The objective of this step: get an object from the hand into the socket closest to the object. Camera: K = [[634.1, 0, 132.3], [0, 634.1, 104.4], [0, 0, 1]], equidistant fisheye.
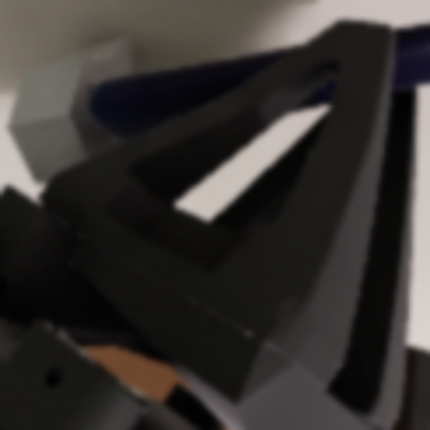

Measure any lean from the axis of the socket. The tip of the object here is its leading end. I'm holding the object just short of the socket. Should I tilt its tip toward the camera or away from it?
Toward the camera.

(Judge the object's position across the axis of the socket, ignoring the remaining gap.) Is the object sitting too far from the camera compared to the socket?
No
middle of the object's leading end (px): (100, 116)
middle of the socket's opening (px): (111, 116)
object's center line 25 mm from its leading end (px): (168, 103)
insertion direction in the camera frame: [-0.82, 0.16, 0.55]
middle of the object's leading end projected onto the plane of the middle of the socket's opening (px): (97, 117)
